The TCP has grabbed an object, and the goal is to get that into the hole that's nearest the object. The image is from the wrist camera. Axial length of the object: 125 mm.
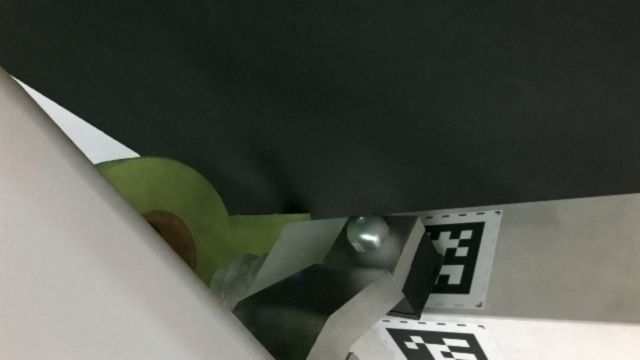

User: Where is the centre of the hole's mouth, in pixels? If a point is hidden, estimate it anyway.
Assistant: (157, 260)
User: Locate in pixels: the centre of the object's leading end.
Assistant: (231, 291)
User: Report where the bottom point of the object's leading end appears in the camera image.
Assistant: (228, 323)
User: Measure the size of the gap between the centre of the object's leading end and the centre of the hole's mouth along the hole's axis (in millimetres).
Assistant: 26.8
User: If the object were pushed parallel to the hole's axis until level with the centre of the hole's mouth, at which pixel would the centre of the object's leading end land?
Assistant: (181, 284)
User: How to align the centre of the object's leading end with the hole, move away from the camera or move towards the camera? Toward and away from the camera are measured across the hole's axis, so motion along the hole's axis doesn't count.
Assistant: Towards
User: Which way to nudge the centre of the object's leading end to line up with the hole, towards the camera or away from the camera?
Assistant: Towards
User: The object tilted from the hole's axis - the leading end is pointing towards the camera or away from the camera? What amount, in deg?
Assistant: 0 degrees
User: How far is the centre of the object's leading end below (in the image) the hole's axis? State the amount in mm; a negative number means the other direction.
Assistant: +7.2
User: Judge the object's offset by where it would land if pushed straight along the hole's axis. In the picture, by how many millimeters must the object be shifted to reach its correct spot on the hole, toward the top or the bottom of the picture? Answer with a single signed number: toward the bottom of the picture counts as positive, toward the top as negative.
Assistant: -7.2 mm
